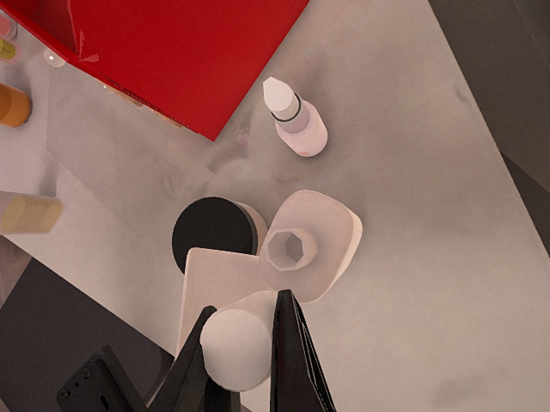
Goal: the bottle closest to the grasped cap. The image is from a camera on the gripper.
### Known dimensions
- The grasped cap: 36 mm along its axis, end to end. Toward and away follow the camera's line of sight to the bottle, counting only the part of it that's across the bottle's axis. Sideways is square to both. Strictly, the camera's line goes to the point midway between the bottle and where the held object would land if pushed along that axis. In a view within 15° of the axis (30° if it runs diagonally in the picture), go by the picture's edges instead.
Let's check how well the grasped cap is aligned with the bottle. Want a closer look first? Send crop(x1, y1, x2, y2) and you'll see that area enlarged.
crop(150, 162, 400, 412)
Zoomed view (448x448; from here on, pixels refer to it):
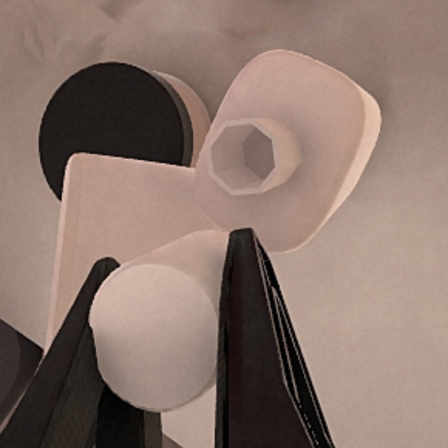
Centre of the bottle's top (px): (242, 156)
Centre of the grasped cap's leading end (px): (210, 289)
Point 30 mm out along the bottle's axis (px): (204, 163)
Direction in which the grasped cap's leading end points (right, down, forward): [0.24, 0.13, 0.96]
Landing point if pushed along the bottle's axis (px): (235, 268)

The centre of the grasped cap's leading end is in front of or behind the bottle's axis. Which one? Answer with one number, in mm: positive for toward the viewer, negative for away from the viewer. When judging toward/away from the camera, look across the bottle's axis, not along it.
-15

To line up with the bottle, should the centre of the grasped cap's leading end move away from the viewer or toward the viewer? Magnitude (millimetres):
15 mm toward

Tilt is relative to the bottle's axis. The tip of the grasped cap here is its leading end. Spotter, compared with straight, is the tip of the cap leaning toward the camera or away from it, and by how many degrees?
Away from the camera, 4.1°

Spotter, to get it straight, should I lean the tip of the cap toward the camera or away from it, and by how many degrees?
Toward the camera, 4.1°

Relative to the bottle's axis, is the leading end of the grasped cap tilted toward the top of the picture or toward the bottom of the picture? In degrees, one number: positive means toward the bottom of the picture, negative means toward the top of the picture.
1.2

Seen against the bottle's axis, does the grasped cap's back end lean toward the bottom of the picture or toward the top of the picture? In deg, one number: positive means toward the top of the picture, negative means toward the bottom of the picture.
1.2
